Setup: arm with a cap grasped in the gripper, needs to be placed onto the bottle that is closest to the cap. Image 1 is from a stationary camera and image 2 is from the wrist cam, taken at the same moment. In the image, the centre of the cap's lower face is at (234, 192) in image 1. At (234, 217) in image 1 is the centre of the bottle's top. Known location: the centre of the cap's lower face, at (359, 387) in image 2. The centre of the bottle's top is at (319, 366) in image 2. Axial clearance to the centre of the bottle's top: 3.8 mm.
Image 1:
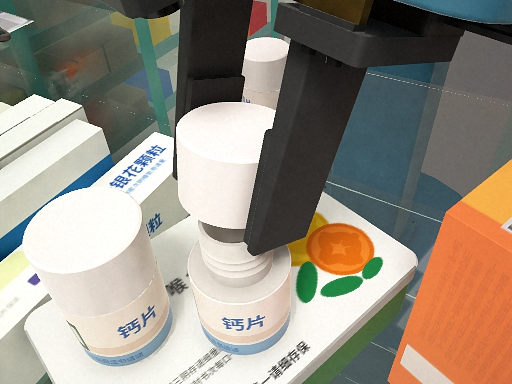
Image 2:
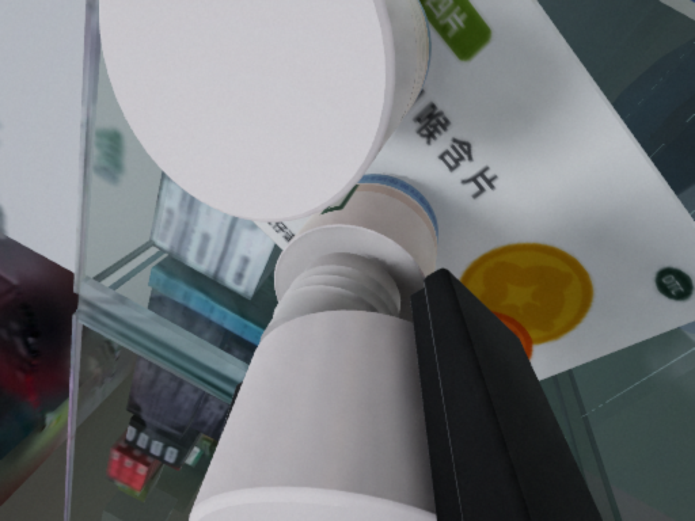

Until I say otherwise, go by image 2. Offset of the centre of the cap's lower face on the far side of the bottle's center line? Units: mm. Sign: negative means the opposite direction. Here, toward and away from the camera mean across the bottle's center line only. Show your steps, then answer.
Image 2: leading end at (359, 387), bottle at (319, 366)
Image 1: leading end at (234, 192), bottle at (234, 217)
Let g be the gap along the axis, d the offset away from image 2's camera, and s the offset to the right in image 2
s ≈ 8.5 mm
In image 2 it looks 0.6 mm out along the axis: 0.76 g + 0.64 d - 0.05 s = 0.6
In image 1 it looks 1.0 mm across the axis (right is positive): 0.9 d + 0.43 s = 1.0
Solving: g = 3.8 mm, d = -2.9 mm
So: -2.9
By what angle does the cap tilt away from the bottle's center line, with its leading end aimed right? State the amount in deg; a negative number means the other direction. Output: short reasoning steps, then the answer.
Leading end at (359, 387)
20 mm back along its center line: (345, 509)
If it were straight, that would be at (327, 498)
The difference has a component of 21.3 px right
At about 7.15 px/mm, that's 21.3 / 7.15 = 3.0 mm
Its rear end leans asin(3.0 / 20) = 9° that way, so its leading end points left
So: -9
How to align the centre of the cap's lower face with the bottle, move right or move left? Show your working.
Leading end at (359, 387), bottle at (319, 366)
Gap along the axis ≈ 3.8 mm
Pushed straight on, it lands at (363, 372)
Its miss has a component of 43.5 px right
Scale that way ≈ 5.12 px/mm
Offset = 43.5 / 5.12 = 8.5 mm
So: left
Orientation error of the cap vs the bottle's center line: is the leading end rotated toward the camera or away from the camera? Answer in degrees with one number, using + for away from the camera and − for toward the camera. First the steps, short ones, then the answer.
If it were straight, the cap would be seen about 51° from end-on
It's seen about 56° from end-on
Its rear end leans 56 - 51 = 5° away from the camera, so its leading end points toward the camera
So: -5
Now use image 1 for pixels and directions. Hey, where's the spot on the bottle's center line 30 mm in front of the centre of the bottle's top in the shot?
(227, 150)
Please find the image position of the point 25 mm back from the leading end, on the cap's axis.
(238, 131)
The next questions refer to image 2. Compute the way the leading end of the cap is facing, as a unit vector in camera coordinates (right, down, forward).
[0.12, -0.60, 0.79]
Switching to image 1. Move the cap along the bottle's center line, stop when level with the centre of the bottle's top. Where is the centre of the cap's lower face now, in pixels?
(235, 200)
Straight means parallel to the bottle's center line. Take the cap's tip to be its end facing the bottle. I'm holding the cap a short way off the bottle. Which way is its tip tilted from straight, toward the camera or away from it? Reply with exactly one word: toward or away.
toward
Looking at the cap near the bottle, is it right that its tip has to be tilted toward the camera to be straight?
No
